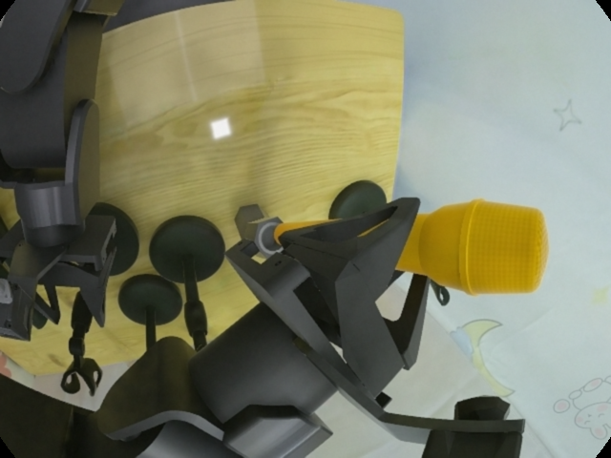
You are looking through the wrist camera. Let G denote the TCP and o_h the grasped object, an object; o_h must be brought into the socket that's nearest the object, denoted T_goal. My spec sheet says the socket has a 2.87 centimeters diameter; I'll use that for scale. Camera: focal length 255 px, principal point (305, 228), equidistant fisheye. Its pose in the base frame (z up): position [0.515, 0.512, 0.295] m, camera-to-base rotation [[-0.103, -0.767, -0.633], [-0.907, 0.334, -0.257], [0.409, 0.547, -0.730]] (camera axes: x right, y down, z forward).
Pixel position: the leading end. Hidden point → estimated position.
(283, 234)
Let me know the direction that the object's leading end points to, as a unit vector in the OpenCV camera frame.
[-0.53, -0.02, 0.85]
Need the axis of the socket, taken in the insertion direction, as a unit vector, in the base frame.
[-0.48, 0.26, -0.84]
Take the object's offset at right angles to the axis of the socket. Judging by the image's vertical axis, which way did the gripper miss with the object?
Up
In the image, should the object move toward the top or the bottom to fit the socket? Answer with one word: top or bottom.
bottom
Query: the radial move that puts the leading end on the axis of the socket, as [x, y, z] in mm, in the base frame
[-0.8, 7.8, 2.8]
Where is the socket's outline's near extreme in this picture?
(261, 237)
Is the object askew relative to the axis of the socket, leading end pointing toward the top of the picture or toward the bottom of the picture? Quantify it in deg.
0°
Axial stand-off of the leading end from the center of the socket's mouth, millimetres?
Hard to tell from this far: about 0 to 17 mm. A closer look would help.
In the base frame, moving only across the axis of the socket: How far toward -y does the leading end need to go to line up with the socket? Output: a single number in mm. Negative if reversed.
-8
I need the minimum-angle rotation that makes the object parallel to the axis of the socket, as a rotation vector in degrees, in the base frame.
[0, 0, 0]
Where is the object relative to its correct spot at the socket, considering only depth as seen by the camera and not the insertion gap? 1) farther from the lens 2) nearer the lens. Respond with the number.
1
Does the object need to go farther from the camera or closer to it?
Closer to the camera, by 6 mm.
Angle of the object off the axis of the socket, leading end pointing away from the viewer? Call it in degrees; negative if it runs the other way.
0
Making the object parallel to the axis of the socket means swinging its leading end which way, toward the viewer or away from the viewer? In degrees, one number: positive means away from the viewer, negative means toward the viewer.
0
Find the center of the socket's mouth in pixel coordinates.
(273, 238)
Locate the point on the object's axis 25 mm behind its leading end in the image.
(294, 235)
